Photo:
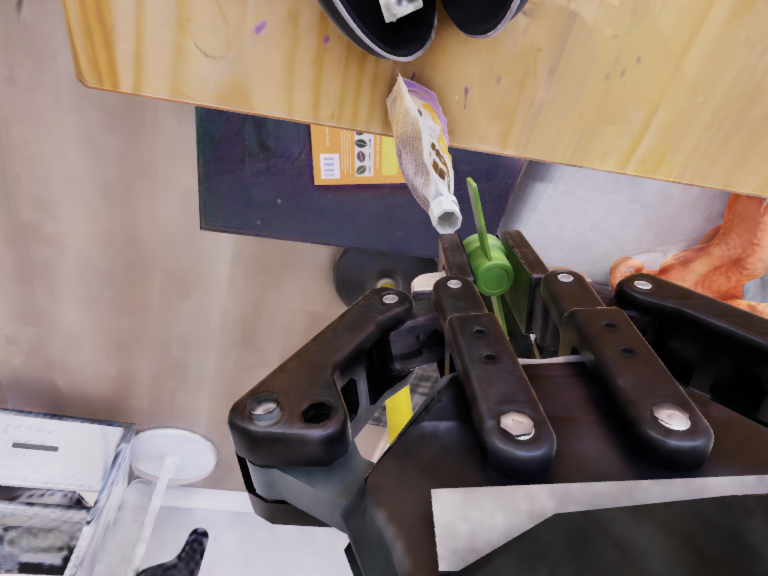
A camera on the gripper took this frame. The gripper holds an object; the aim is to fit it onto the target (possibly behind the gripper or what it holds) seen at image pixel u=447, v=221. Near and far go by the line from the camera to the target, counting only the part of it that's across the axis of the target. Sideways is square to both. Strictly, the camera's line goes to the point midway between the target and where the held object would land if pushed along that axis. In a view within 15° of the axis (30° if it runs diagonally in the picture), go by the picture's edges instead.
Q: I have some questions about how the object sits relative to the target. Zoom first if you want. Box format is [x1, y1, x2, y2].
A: [400, 180, 560, 340]
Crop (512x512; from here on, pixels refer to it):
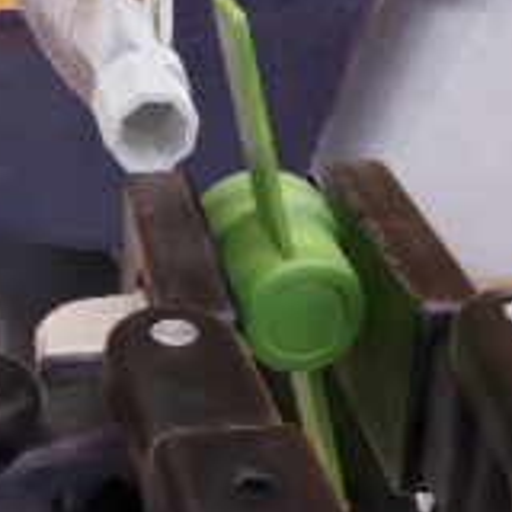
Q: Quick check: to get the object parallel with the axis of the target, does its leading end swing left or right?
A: Right
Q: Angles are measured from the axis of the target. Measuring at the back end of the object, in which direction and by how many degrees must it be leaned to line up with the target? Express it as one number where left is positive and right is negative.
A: +4°
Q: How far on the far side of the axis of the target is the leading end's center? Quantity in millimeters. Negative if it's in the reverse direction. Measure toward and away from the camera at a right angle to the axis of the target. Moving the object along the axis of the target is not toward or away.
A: -0.2
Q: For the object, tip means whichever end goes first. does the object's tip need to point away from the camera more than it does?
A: no
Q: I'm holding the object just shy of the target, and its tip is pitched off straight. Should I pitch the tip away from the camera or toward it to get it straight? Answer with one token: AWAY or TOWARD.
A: TOWARD
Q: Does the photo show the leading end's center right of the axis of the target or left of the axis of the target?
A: Right
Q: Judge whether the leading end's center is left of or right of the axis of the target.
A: Right
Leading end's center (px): (253, 243)
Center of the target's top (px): (152, 133)
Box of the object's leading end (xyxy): [175, 168, 331, 314]
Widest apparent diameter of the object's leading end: 163 px
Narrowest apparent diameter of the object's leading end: 139 px
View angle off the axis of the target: 31 degrees
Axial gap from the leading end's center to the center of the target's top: 31.5 mm
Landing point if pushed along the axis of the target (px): (192, 114)
